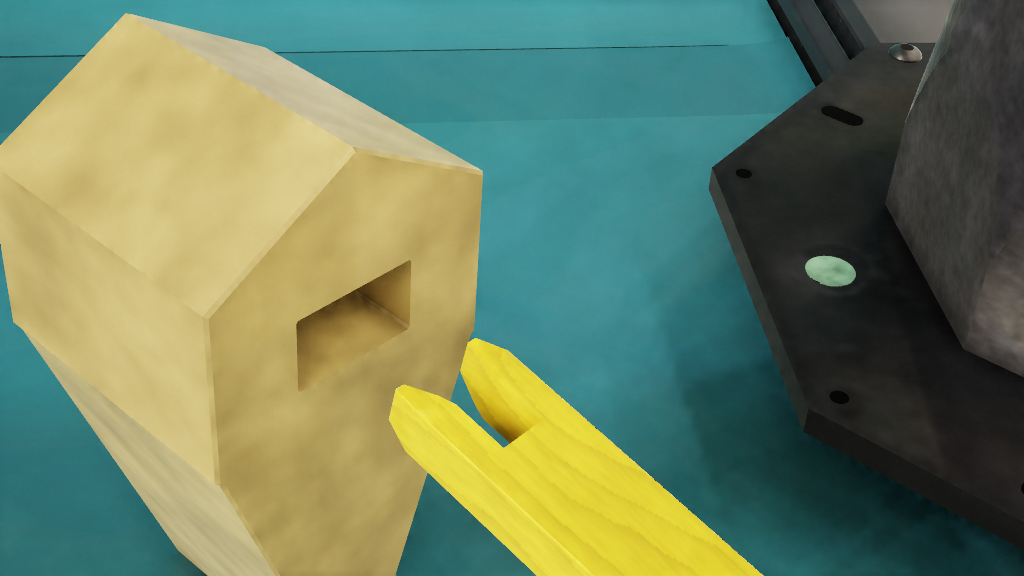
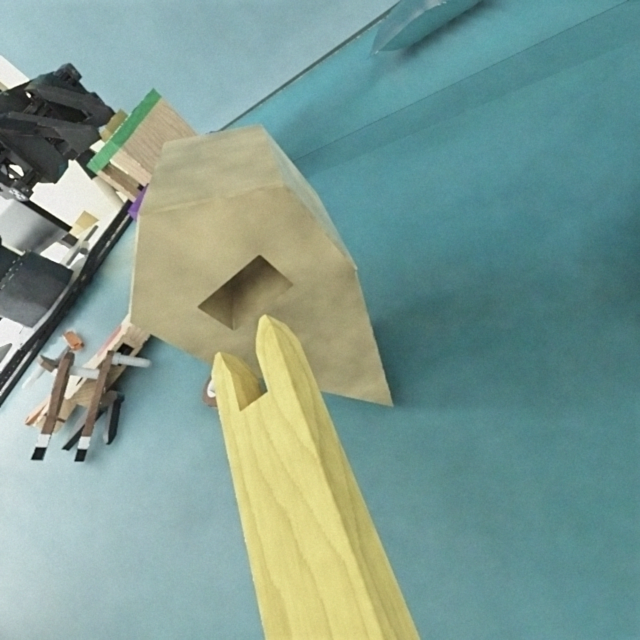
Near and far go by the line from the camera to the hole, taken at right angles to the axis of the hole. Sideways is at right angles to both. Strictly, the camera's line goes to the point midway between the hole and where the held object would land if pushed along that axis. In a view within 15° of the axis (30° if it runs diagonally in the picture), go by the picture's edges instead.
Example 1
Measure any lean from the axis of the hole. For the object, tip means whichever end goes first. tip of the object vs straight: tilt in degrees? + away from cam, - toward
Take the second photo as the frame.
-9°
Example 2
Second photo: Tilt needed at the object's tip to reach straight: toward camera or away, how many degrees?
Away, 9°
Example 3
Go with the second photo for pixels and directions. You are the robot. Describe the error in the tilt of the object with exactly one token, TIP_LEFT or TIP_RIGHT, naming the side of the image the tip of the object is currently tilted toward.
TIP_LEFT
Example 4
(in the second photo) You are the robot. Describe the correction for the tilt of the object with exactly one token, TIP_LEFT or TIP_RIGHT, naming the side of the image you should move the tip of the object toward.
TIP_RIGHT
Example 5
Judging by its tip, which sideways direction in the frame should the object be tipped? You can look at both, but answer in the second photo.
Right
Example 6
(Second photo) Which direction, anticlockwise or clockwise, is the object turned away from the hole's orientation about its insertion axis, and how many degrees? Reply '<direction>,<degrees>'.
anticlockwise,2
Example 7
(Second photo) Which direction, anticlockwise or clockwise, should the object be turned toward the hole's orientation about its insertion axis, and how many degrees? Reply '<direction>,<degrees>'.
clockwise,2
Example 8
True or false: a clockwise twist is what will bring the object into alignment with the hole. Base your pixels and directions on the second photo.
True
